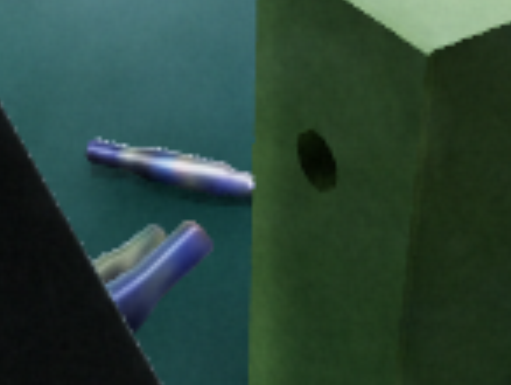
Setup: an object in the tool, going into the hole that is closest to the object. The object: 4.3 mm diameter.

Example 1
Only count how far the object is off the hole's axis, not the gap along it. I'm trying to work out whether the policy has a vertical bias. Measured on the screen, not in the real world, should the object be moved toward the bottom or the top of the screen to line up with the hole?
Top
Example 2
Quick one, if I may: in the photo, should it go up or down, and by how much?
Up, 1.8 mm
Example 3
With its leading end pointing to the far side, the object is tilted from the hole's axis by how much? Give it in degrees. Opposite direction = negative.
-15.9
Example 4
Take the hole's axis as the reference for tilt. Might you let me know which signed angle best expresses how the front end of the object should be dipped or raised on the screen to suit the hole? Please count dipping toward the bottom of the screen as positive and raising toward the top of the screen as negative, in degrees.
+19.9°
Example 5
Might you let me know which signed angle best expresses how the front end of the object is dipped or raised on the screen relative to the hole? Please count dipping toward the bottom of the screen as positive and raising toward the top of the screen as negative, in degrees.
-19.9°
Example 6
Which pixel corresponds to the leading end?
(202,232)
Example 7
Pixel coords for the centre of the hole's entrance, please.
(316,160)
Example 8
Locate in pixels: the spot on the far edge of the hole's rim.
(301,167)
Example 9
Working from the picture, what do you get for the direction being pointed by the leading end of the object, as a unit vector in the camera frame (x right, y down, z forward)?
[0.72, -0.64, 0.27]
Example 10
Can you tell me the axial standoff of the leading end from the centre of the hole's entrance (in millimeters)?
11.2 mm
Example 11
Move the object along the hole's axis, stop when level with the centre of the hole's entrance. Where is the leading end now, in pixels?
(320,183)
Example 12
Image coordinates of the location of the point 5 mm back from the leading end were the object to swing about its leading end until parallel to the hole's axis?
(146,256)
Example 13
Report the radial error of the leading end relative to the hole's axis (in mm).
2.0 mm
